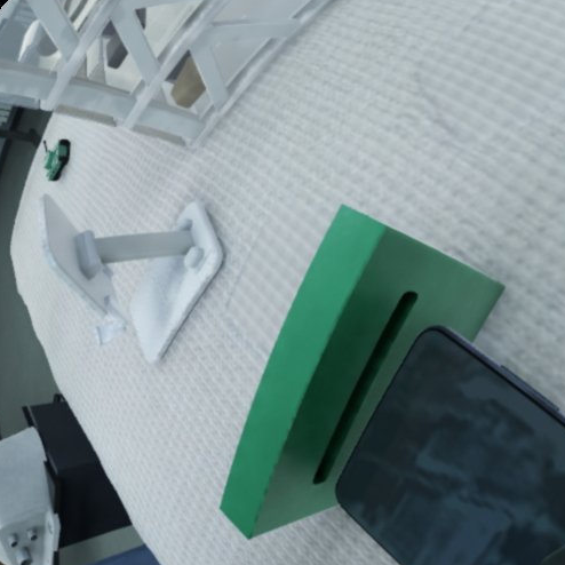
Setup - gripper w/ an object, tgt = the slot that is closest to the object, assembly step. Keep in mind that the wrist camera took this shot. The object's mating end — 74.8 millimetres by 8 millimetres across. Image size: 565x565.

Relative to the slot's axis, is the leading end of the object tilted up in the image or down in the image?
Up

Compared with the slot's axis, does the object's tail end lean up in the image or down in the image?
Down

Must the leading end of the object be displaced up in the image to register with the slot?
Yes

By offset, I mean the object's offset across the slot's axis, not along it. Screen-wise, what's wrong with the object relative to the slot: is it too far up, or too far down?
It's too far down on the screen.

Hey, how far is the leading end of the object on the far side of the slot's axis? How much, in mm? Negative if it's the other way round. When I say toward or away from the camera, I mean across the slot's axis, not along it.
7

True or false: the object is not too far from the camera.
False

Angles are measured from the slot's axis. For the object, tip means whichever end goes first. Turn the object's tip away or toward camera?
toward

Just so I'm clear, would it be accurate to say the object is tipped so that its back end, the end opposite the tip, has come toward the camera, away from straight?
Yes
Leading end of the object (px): (376, 410)
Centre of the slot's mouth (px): (359, 393)
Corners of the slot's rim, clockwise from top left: (405, 289), (419, 294), (326, 481), (310, 486)
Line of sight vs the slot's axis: 60 degrees
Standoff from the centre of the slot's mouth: 6 mm
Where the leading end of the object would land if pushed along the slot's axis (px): (365, 401)
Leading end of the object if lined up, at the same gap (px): (371, 402)
